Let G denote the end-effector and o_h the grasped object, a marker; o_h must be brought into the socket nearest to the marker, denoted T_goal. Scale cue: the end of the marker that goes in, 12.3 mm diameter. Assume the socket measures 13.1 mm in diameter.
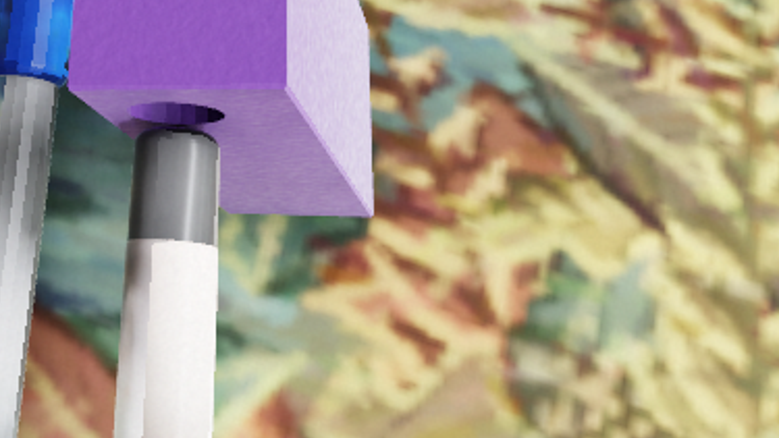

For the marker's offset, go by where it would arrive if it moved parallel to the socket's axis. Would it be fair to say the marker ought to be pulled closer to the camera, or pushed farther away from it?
pulled
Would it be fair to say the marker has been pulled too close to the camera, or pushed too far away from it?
pushed
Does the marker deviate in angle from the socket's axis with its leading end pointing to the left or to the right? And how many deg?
right, 1°
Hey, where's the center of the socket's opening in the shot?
(175, 113)
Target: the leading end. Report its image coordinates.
(177, 132)
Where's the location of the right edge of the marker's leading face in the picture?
(219, 135)
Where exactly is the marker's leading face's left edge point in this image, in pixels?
(135, 129)
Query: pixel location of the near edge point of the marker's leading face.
(177, 124)
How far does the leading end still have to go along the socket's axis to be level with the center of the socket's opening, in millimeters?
1.3 mm
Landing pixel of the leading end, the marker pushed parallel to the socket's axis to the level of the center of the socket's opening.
(177, 123)
